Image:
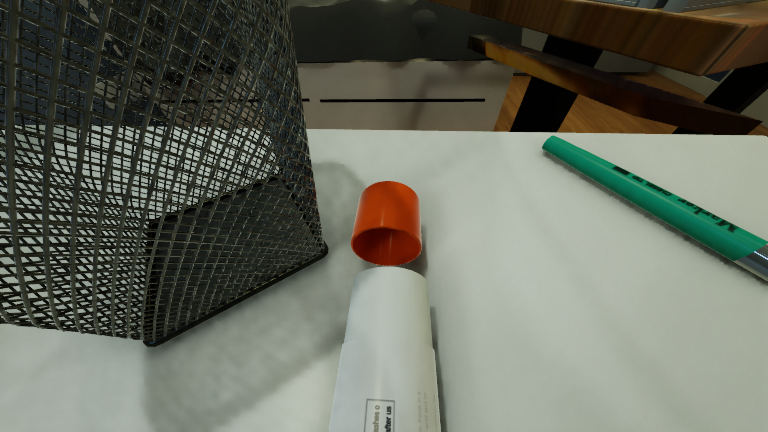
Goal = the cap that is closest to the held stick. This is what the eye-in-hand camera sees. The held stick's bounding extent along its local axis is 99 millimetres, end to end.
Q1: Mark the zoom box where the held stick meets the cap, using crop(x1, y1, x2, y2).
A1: crop(200, 92, 540, 432)
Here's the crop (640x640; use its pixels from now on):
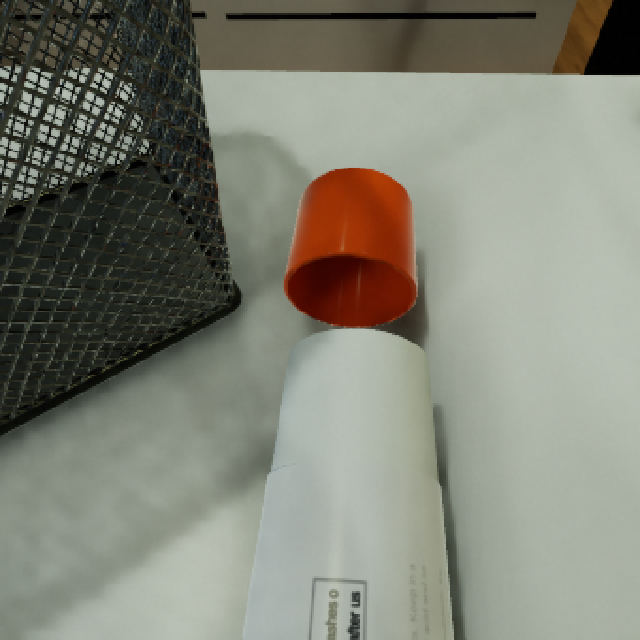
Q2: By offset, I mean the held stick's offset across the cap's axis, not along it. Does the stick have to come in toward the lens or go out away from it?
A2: out
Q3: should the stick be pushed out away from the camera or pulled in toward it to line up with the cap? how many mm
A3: pushed out away from the camera, 1.7 mm
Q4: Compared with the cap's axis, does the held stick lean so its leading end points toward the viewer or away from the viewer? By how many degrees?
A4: away, 1°
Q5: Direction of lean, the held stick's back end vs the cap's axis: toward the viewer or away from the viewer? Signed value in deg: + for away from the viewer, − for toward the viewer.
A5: -1
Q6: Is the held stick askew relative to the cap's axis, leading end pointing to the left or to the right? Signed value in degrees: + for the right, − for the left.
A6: -1
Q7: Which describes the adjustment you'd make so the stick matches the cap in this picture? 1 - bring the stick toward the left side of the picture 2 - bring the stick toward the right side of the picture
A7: 1
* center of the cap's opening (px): (349, 294)
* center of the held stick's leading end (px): (358, 364)
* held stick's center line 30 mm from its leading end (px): (349, 578)
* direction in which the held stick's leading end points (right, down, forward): [0.06, -0.74, 0.67]
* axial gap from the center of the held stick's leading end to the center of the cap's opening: 15.6 mm
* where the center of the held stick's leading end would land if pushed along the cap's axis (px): (362, 291)
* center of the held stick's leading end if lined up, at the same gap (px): (344, 367)
